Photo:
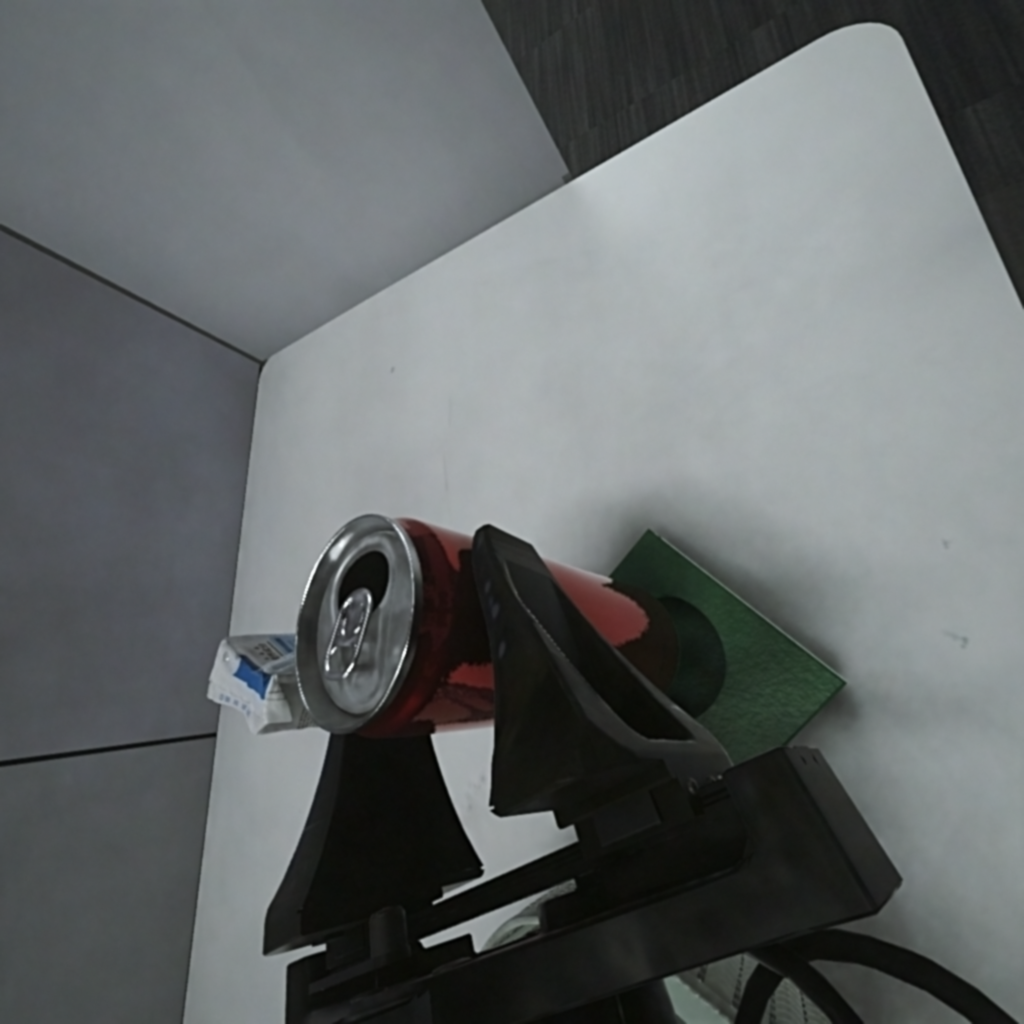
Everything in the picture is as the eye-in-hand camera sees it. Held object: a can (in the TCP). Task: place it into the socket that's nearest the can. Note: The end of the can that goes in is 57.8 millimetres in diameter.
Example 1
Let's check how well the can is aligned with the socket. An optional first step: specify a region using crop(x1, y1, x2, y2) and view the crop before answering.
crop(210, 404, 830, 1024)
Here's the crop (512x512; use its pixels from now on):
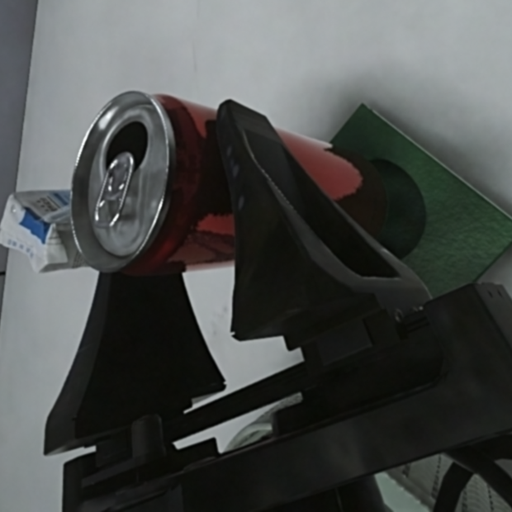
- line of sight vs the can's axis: 28 deg
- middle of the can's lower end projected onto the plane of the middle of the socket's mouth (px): [347, 200]
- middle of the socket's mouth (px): [369, 208]
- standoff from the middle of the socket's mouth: 6 mm
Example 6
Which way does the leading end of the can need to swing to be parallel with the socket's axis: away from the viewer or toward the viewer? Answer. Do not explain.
away
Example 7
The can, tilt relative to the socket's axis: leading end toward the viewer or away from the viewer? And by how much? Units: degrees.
toward, 9 deg
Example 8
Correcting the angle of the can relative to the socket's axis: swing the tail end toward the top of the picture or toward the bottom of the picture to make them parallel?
down
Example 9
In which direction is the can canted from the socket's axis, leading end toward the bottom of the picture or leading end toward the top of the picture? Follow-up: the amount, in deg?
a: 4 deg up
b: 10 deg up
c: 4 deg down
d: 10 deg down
c
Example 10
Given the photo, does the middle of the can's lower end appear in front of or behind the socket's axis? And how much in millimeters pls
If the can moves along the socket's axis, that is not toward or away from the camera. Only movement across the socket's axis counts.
behind, 12 mm
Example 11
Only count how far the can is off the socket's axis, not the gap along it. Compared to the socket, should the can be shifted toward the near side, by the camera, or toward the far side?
Toward the near side, 12 mm.
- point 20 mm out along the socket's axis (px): [359, 209]
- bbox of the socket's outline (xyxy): [320, 156, 425, 265]
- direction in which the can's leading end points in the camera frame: [0.66, 0.25, 0.71]
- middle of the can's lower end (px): [344, 201]
